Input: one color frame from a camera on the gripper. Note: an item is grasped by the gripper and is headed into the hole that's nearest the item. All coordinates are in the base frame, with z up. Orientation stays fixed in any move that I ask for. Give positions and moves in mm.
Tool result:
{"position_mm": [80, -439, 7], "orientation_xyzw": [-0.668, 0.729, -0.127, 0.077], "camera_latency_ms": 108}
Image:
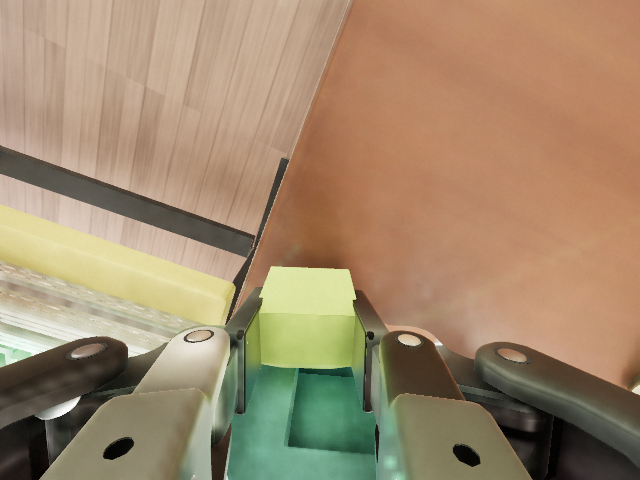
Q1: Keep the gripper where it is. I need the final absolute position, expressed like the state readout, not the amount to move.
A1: [80, -439, 7]
